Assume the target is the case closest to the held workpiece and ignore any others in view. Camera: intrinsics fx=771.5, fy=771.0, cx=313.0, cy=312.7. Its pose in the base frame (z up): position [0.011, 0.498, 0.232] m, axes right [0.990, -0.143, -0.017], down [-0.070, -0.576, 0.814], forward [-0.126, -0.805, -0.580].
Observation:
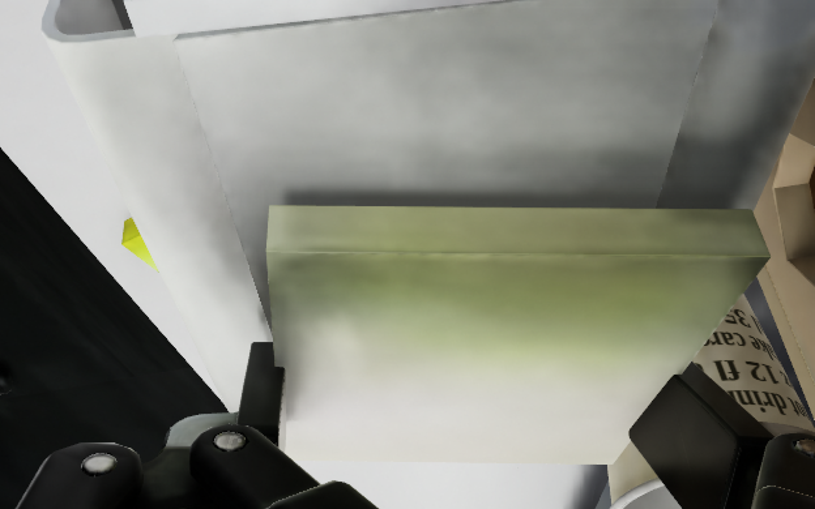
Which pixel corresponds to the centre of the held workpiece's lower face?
x=470, y=337
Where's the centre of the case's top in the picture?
x=457, y=267
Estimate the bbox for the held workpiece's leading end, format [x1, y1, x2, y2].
[266, 204, 752, 426]
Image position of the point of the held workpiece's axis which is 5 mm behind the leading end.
x=472, y=359
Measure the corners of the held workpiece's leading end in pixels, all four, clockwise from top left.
x=266, y=204, x=752, y=208, x=606, y=426, x=283, y=423
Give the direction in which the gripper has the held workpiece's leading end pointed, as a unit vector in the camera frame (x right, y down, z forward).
[0.02, -0.82, 0.58]
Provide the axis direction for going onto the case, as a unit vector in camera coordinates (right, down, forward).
[0.02, -0.81, 0.58]
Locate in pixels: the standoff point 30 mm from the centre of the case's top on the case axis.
x=474, y=409
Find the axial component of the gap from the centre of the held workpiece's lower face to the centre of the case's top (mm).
4.8
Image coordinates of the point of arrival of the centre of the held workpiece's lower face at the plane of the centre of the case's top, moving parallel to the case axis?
x=467, y=318
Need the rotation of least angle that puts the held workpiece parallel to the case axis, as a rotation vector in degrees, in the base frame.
[0, 0, 0]
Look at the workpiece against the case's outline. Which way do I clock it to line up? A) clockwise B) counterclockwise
B
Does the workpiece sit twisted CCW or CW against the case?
It sits twisted 8° CW.
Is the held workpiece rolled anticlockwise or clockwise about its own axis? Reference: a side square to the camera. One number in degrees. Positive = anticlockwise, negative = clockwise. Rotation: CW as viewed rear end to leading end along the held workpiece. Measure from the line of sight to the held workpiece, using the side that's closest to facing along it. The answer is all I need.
-13
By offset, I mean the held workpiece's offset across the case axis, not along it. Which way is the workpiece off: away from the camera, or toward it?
away
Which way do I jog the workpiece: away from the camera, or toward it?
toward
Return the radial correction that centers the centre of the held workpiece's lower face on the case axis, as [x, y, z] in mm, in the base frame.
[-2.2, 17.0, 0.0]
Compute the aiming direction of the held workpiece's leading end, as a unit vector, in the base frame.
[0.00, 0.00, -1.00]
